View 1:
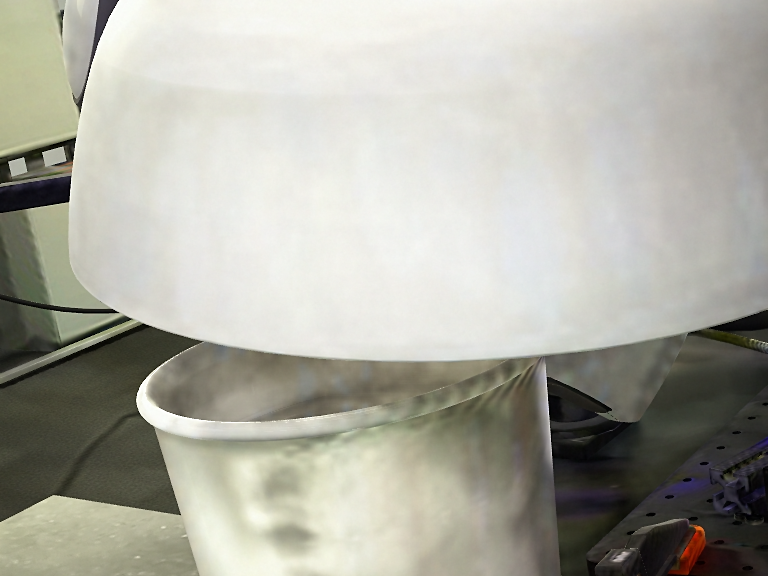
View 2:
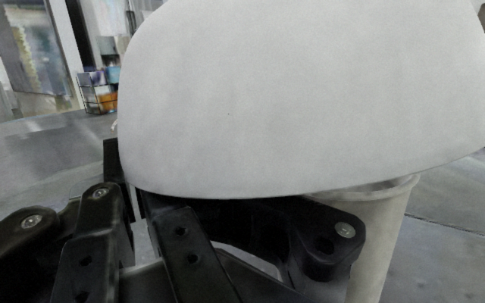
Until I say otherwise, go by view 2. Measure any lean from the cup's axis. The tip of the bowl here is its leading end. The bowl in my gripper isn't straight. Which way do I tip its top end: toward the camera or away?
Toward the camera.
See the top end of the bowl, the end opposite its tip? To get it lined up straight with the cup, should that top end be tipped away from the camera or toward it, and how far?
Toward the camera, 4.2 degrees.
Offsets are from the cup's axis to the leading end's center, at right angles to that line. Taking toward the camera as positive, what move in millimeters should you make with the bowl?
-18.1 mm
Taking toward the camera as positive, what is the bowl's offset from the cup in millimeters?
18.1 mm
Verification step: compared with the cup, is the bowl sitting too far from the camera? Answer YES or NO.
NO
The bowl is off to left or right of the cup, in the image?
Left
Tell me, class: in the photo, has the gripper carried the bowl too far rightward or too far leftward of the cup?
It has carried it too far leftward.
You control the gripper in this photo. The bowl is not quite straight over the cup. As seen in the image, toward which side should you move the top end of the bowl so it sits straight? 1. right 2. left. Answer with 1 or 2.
1
